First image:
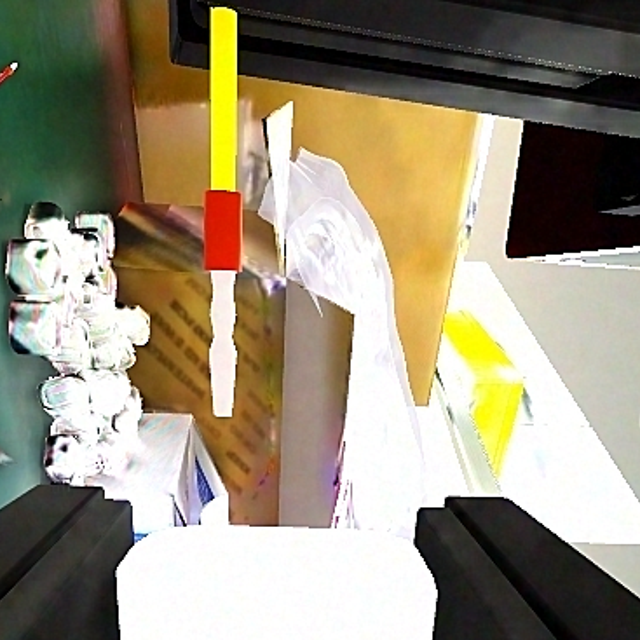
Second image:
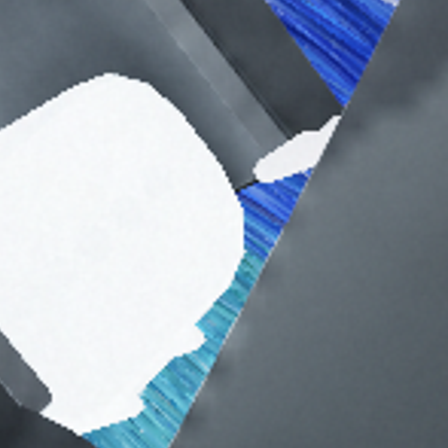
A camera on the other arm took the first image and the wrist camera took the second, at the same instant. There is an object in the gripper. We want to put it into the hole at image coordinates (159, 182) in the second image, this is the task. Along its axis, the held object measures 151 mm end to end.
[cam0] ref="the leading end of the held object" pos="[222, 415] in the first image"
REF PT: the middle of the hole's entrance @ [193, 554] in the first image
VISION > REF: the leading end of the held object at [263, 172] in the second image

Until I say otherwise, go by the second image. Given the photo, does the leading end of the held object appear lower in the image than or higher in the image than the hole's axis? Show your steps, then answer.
Leading end at [263, 172], hole at [159, 182]
Gap along the axis ≈ 12.7 mm
Pushed straight in, it lands at [157, 224]
Its miss has a component of 36.3 px down in the image
Scale that way ≈ 13.28 px/mm
Offset = 36.3 / 13.28 = 2.7 mm
So: Lower

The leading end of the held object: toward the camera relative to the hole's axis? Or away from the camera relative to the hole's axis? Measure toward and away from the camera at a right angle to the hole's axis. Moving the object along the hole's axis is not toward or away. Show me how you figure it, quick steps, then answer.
The second image: leading end at [263, 172], hole at [159, 182]
The first image: leading end at [222, 415], hole at [193, 554]
Let g be the gap along the axis, d the offset away from the second image's camera, and s the offset downward in the second image
s ≈ 2.7 mm
In the second image it looks 6.7 mm out along the axis: 0.65 g + 0.76 d - 0.01 s = 6.7
In the first image it looks 12.5 mm out along the axis: 0.94 g + 0.13 d + 0.32 s = 12.5
Solving: g = 12.7 mm, d = -2.0 mm
So: Toward

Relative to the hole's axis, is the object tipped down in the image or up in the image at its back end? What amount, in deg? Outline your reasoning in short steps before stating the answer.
Leading end at [263, 172]
10 mm back along its center line: [355, 124]
If it were straight, that would be at [358, 125]
The difference has a component of 1.6 px up in the image
At about 15.17 px/mm, that's 1.6 / 15.17 = 0.1 mm
Its back end leans asin(0.1 / 10) = 1° that way, so its leading end points down in the image
So: 1° up
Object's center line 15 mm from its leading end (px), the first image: [223, 230]
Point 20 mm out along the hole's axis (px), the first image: [187, 329]
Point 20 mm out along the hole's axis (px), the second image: [331, 93]
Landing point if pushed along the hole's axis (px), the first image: [223, 547]
